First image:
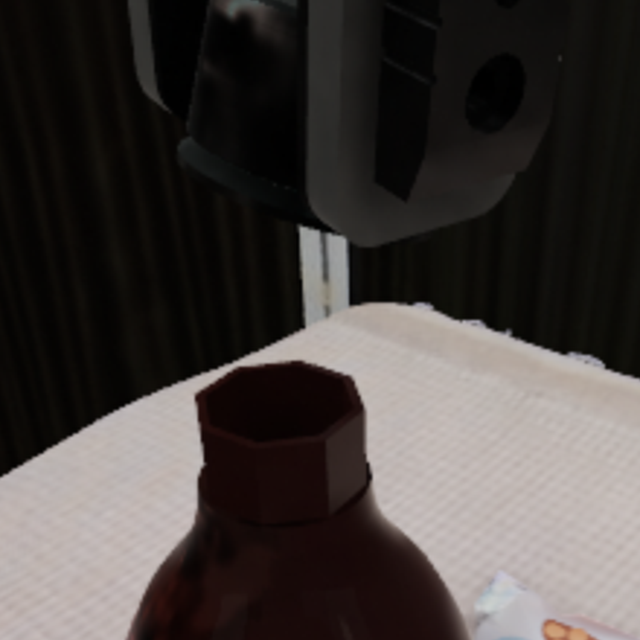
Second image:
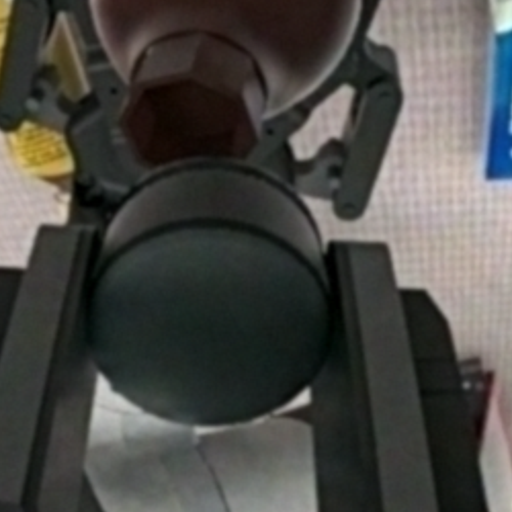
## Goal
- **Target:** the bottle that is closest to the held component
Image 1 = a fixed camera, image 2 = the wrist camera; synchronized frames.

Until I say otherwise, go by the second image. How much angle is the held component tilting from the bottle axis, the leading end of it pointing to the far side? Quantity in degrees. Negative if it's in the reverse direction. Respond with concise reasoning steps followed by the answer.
Leading end at (211, 261)
10 mm back along its center line: (209, 302)
If it were straight, that would be at (201, 320)
The difference has a component of 16.0 px to the near side
At about 5.09 px/mm, that's 16.0 / 5.09 = 3.1 mm
Its back end leans asin(3.1 / 10) = 18° that way, so its leading end points to the far side
Final answer: +18
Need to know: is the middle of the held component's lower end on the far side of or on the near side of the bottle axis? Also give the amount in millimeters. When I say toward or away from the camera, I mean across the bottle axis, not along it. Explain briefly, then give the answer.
The second image: leading end at (211, 261), bottle at (187, 130)
The first image: leading end at (308, 191), bottle at (279, 400)
Let g be the gap along the axis, d the offset away from the second image's camera, and s the offset to the right in the second image
s ≈ 7.2 mm
In the second image it looks 16.0 mm out along the axis: 0.61 g + 0.79 d - 0.04 s = 16.0
In the first image it looks 22.8 mm out along the axis: 0.86 g - 0.2 d - 0.47 s = 22.8
Solving: g = 29.9 mm, d = -2.5 mm
Final answer: 2.5 mm to the near side
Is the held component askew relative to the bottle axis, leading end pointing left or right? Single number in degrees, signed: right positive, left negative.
-2
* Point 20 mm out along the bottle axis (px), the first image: (267, 258)
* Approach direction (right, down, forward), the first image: [0.02, 0.76, 0.65]
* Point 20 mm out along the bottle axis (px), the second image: (167, 213)
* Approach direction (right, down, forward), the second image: [0.14, -0.68, 0.72]
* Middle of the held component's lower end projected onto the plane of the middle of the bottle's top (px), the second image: (232, 127)
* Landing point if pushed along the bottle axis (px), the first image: (319, 419)
